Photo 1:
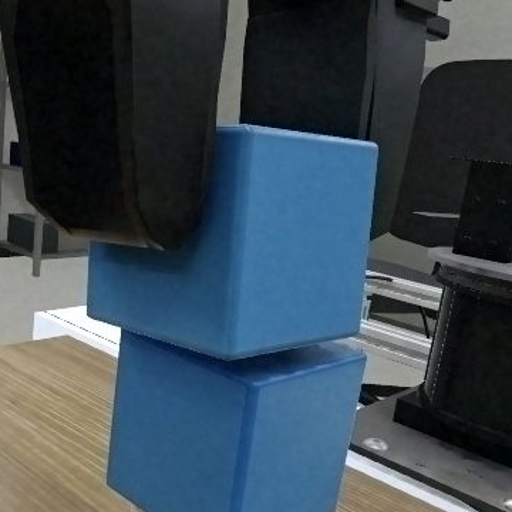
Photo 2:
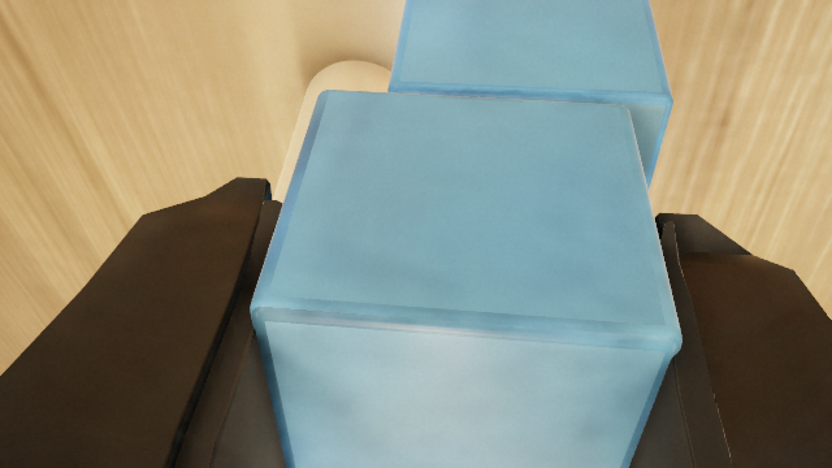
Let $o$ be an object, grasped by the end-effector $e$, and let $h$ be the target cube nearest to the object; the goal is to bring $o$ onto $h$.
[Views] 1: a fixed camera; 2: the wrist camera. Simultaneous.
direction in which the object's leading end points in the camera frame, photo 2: [0.08, -0.68, 0.73]
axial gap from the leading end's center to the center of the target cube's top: 3 mm
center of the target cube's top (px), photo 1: (243, 338)
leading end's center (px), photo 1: (221, 327)
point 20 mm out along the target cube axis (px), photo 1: (261, 213)
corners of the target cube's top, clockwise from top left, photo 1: (117, 323), (235, 306), (371, 353), (255, 384)
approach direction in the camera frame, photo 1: [-0.11, 0.96, 0.24]
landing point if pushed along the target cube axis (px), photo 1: (219, 344)
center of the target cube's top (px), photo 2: (518, 197)
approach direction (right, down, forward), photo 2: [0.10, -0.74, 0.67]
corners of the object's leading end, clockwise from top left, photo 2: (317, 84), (630, 100), (579, 315), (337, 298)
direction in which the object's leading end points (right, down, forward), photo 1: [-0.06, 0.98, 0.16]
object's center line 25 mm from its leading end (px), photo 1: (233, 160)
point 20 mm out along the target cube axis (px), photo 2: (517, 350)

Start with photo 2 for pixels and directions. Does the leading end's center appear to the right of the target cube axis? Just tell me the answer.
no

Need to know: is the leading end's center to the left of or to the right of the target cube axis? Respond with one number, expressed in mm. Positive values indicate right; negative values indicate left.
-6
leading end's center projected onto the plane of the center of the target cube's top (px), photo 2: (465, 196)

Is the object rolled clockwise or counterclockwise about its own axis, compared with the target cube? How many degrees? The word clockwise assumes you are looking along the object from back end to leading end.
clockwise, 1 degree
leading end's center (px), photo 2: (464, 213)
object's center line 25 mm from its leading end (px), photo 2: (453, 407)

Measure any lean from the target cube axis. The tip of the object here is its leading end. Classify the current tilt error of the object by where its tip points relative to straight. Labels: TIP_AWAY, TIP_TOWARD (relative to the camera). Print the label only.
TIP_AWAY

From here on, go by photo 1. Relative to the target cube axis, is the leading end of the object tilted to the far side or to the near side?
near side

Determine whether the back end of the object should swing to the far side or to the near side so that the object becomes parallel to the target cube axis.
near side

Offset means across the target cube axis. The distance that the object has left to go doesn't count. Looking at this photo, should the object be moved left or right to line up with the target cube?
It should be moved right.

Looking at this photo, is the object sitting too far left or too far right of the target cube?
It's sitting too far left.

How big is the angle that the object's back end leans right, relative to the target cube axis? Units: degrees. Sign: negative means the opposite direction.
-3
